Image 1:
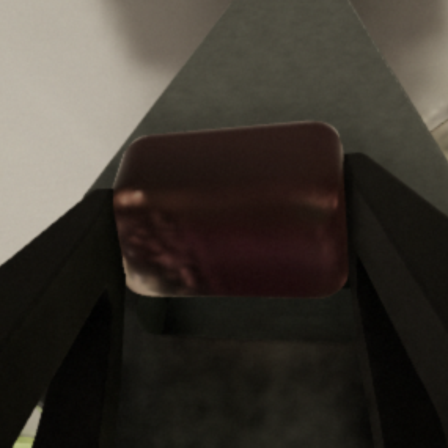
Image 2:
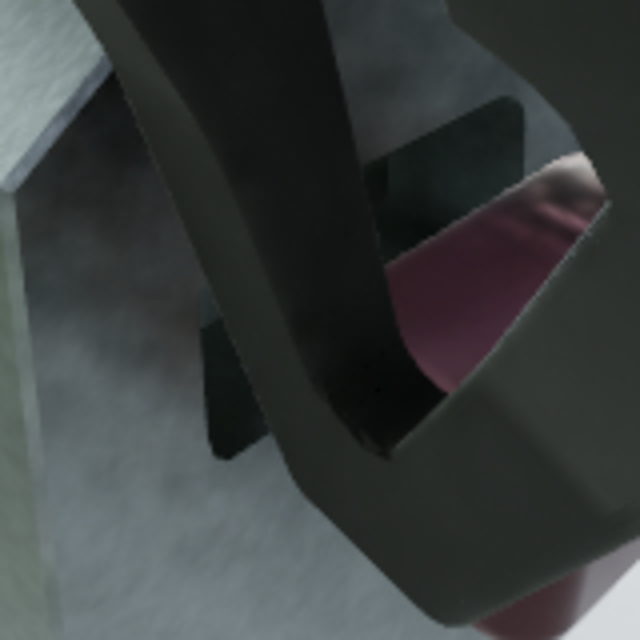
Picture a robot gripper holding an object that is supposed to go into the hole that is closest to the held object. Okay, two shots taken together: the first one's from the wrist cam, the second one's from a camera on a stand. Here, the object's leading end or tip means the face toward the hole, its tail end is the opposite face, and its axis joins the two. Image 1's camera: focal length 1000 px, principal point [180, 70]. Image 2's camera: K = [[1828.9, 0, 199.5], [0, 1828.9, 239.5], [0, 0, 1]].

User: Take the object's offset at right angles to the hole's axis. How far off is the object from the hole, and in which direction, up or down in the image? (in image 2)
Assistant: 1 mm down
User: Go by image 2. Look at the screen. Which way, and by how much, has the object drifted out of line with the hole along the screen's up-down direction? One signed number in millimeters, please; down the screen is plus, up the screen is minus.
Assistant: +1 mm
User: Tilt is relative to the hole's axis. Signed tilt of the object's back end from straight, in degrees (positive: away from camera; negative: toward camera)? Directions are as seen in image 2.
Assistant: +7°
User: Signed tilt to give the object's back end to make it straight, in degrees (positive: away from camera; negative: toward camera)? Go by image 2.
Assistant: -7°
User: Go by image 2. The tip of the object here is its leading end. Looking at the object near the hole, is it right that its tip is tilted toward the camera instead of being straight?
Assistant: Yes
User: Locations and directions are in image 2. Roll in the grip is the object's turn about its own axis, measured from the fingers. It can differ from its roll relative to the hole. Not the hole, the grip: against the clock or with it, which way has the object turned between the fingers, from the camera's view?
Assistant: with
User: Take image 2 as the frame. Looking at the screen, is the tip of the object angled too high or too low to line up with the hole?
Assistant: Too high
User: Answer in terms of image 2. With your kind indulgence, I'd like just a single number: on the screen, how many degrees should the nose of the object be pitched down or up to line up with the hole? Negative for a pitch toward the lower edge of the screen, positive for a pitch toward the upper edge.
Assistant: -7°
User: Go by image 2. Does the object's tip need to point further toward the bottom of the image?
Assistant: Yes
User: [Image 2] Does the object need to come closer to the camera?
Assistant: Yes.
